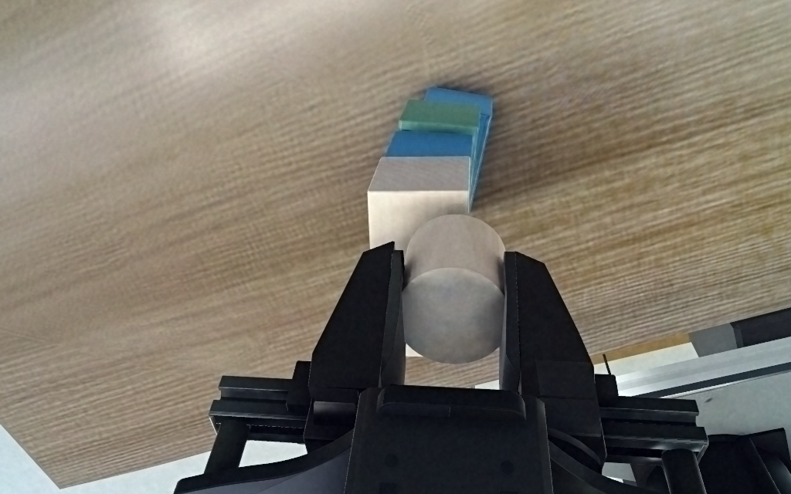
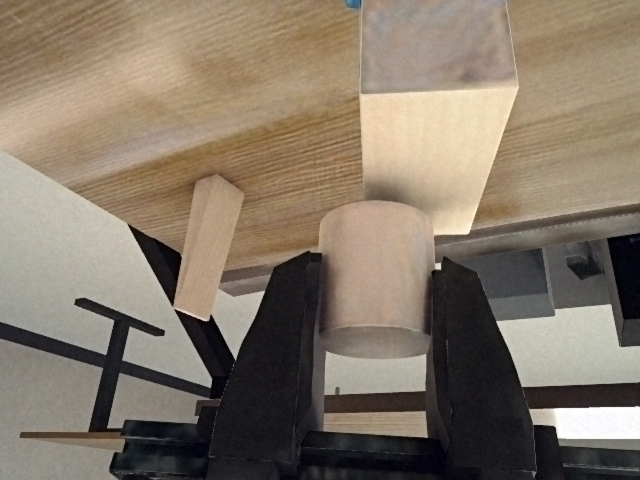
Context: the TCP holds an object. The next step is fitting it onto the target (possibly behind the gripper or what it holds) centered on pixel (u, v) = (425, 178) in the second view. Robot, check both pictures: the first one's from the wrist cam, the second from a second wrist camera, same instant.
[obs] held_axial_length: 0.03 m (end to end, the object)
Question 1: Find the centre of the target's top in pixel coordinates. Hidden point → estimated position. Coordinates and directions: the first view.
(417, 280)
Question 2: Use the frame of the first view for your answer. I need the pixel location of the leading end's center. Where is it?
(455, 258)
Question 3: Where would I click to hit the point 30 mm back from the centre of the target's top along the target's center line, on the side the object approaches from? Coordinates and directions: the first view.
(409, 339)
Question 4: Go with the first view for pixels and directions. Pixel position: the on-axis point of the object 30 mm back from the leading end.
(452, 318)
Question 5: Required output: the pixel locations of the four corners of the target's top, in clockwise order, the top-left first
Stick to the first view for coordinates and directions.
(366, 189), (469, 191), (463, 360), (374, 355)
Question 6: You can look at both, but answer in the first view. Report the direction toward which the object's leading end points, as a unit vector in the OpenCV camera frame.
[0.12, -0.47, 0.87]
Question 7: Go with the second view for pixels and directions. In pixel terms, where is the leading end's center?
(375, 228)
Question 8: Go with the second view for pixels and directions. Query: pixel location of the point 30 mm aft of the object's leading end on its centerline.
(375, 344)
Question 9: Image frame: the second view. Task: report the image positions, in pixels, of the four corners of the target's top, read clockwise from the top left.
(358, 92), (520, 88), (469, 236), (364, 235)
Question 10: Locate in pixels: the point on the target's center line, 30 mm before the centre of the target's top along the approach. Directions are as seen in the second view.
(429, 298)
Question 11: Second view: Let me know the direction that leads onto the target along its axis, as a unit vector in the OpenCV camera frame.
[0.06, -0.90, 0.44]
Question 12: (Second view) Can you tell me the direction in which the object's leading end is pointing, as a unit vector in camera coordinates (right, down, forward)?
[0.05, -0.90, 0.44]
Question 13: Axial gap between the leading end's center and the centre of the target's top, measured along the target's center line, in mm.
7 mm
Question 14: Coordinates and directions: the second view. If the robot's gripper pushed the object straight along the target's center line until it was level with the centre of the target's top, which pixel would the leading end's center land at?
(376, 204)
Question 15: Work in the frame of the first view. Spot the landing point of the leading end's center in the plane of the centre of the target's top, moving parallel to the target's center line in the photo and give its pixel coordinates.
(456, 247)
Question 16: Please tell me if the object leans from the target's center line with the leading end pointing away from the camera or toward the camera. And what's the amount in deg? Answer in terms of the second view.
0.0°
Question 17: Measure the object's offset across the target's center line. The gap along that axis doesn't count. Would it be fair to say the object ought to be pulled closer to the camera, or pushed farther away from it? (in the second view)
pulled
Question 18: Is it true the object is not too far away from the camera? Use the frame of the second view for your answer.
No
